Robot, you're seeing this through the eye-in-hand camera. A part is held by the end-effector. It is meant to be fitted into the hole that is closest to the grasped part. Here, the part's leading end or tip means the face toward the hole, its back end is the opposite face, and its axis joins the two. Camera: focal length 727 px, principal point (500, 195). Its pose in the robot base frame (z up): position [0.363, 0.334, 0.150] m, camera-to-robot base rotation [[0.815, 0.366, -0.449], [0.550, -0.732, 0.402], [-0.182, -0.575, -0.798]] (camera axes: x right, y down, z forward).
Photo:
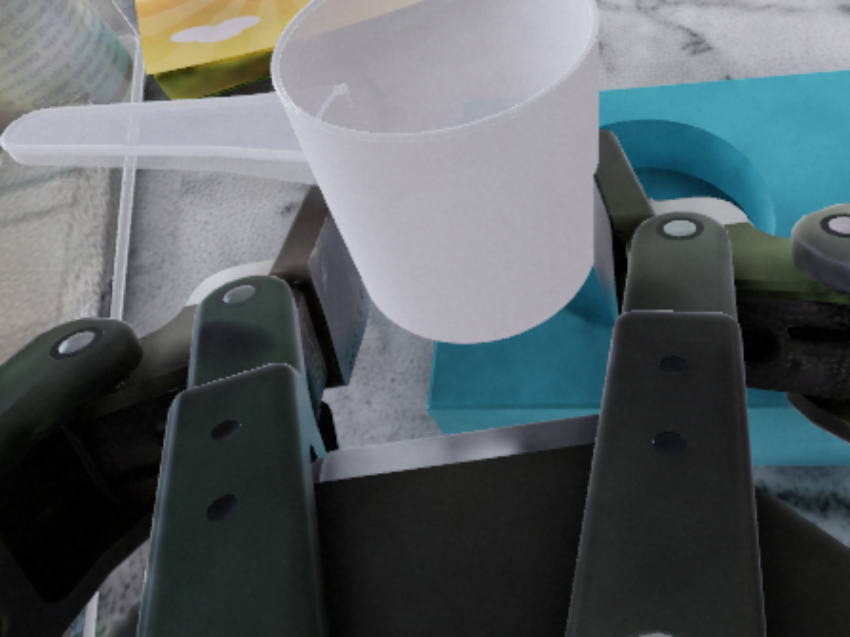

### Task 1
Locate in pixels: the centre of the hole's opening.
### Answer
(641, 215)
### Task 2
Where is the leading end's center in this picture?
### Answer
(479, 245)
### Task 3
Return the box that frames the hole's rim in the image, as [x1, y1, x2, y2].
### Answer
[516, 119, 774, 331]
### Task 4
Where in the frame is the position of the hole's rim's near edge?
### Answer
(675, 329)
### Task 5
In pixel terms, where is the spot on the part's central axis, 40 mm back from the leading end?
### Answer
(442, 73)
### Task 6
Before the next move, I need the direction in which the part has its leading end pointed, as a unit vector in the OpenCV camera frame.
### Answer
[0.12, 0.69, 0.71]
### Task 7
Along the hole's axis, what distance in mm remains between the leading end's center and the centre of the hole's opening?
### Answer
6.5 mm
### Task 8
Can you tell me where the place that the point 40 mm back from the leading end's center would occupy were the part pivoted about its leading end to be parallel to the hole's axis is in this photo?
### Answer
(422, 101)
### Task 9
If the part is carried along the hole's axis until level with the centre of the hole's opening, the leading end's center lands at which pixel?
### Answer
(485, 263)
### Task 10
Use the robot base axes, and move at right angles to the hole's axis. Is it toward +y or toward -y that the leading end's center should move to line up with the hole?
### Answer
+y
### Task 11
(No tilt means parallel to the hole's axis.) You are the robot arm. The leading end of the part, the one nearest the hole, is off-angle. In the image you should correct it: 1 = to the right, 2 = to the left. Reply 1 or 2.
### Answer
1
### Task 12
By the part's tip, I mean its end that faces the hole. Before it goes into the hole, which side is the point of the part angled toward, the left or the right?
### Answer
It's angled toward the left.
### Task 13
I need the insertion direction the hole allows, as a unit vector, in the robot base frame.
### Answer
[0.00, 0.00, -1.00]
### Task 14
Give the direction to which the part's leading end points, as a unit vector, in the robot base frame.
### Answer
[0.03, -0.15, -0.99]
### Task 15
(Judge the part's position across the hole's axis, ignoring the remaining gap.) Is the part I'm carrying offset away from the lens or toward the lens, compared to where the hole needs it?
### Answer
It's offset toward the lens.
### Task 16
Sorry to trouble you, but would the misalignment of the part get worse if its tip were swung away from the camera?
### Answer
No
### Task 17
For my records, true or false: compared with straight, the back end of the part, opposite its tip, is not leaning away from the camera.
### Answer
False
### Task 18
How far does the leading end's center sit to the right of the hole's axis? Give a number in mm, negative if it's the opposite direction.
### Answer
-31.5
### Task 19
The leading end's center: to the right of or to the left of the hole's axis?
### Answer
left
